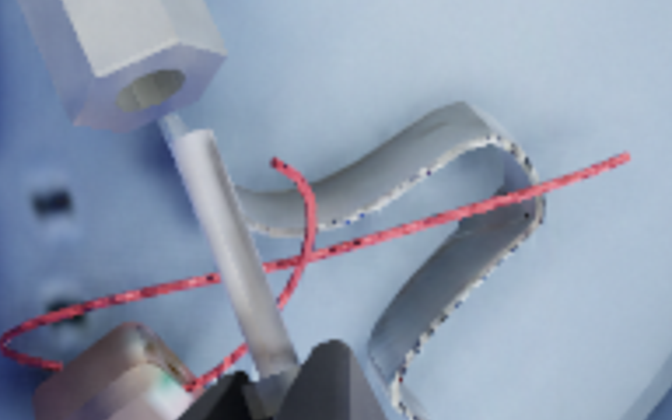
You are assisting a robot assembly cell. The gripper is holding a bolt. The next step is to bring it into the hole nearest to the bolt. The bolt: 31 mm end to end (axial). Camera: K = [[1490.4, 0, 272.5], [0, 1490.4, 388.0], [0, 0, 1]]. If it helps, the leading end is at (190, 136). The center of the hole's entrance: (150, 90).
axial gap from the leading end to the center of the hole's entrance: 6.7 mm
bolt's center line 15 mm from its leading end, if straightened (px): (245, 259)
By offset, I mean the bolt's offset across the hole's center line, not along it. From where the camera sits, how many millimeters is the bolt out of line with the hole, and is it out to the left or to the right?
1.9 mm, to the right
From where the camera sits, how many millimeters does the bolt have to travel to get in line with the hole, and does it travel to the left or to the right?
1.9 mm, to the left
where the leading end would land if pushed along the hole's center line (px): (166, 84)
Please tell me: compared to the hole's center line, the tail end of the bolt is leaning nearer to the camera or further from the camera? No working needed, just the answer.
further
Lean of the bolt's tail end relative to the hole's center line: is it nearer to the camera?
no
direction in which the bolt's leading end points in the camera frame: [-0.36, -0.93, -0.02]
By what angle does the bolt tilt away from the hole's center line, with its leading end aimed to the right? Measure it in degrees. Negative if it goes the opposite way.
3
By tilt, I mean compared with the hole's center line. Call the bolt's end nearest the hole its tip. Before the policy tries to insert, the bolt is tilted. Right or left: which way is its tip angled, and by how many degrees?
Right, 3 degrees
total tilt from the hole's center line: 14°
